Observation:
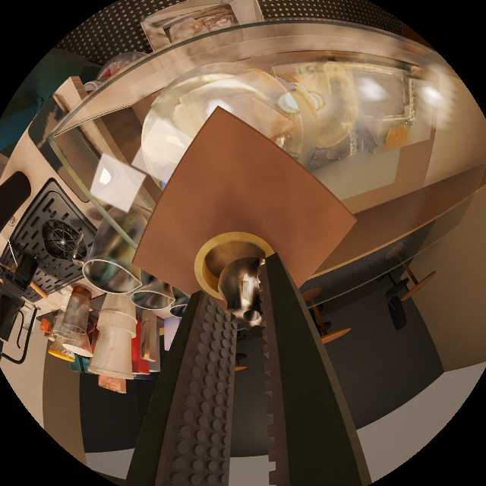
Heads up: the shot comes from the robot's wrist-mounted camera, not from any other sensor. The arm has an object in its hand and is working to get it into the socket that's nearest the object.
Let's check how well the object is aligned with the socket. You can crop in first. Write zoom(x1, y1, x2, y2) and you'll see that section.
zoom(180, 210, 330, 360)
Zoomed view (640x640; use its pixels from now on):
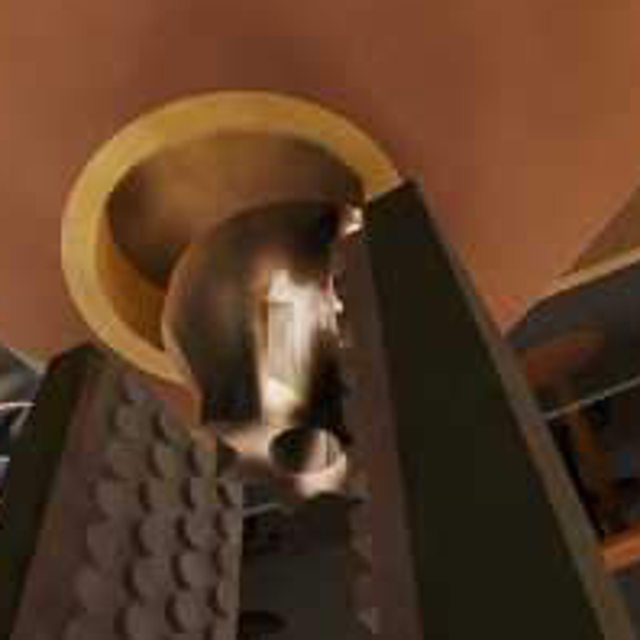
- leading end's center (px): (301, 317)
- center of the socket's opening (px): (239, 258)
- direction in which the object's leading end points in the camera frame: [0.02, -0.43, 0.90]
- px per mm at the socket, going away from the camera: 8.3
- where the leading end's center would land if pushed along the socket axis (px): (296, 292)
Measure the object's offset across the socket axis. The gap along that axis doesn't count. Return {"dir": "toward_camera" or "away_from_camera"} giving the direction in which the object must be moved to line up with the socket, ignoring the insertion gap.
{"dir": "toward_camera"}
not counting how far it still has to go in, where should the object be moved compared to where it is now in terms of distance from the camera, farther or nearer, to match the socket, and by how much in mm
nearer, 5.1 mm
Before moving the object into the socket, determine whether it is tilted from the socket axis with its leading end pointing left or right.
right
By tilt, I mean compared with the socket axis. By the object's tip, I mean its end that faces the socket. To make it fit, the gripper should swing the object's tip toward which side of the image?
Left
